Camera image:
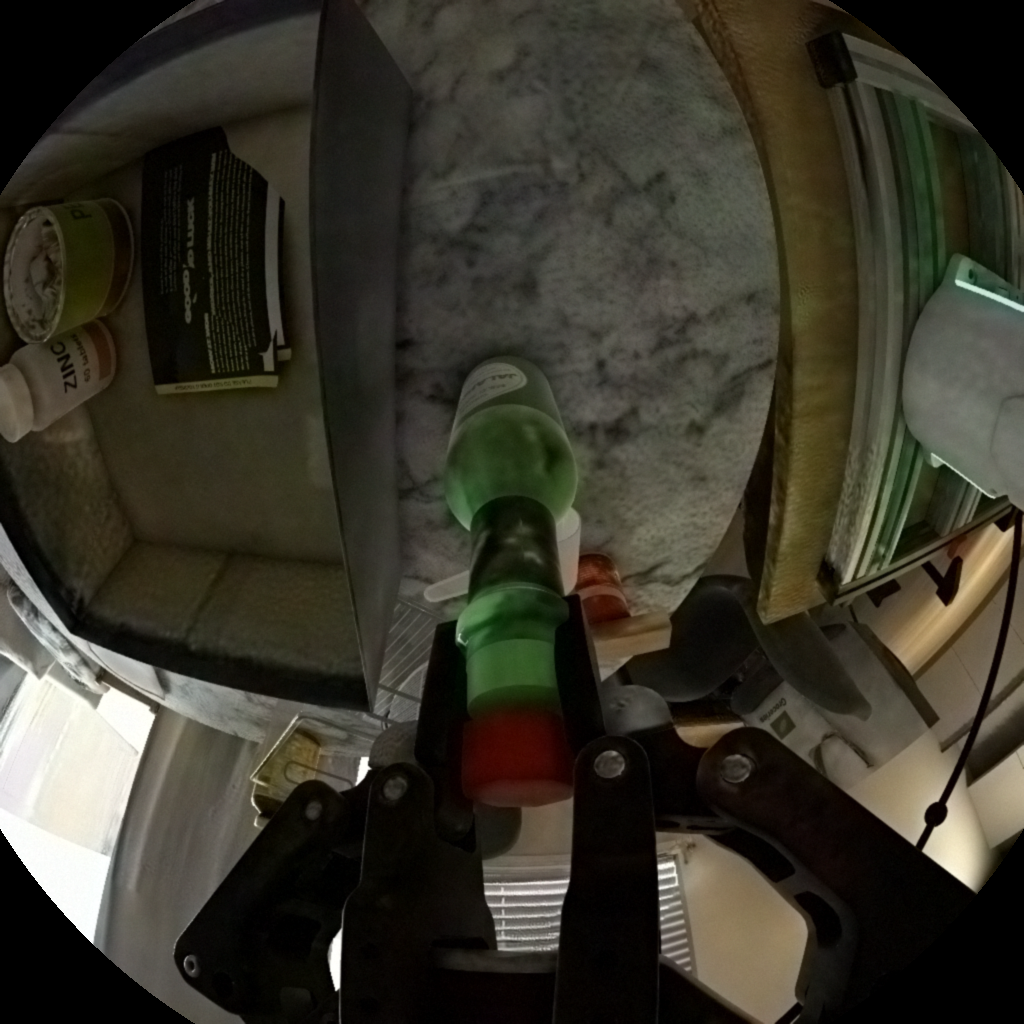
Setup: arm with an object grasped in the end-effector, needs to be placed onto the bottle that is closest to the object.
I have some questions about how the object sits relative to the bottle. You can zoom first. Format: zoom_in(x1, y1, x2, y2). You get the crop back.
zoom_in(370, 640, 600, 870)
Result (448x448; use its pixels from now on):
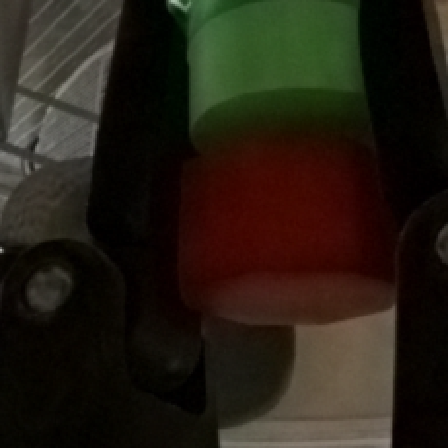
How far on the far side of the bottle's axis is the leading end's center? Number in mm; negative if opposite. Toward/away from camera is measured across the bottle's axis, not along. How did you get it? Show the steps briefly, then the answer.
Leading end at [292, 185], bottle at [294, 138]
Gap along the axis ≈ 3.2 mm
Pushed straight on, it lands at [290, 159]
Its miss has a component of 20.5 px farther from the camera
Scale that way ≈ 3.95 px/mm
Offset = 20.5 / 3.95 = 5.2 mm
Final answer: 5.2
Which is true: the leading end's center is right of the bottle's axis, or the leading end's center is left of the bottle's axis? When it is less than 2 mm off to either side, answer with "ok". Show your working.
Leading end at [292, 185], bottle at [294, 138]
Gap along the axis ≈ 3.2 mm
Pushed straight on, it lands at [290, 159]
Its miss has a component of 4.9 px left
Scale that way ≈ 9.42 px/mm
Offset = 4.9 / 9.42 = 0.5 mm
Final answer: ok
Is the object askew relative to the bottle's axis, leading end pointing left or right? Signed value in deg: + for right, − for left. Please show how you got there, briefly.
Leading end at [292, 185]
10 mm back along its center line: [294, 270]
If it were straight, that would be at [296, 270]
The difference has a component of 1.4 px left
At about 9.98 px/mm, that's 1.4 / 9.98 = 0.1 mm
Its back end leans asin(0.1 / 10) = 1° that way, so its leading end points right
Final answer: 1
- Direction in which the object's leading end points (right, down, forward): [-0.02, -0.57, 0.82]
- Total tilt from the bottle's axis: 1°
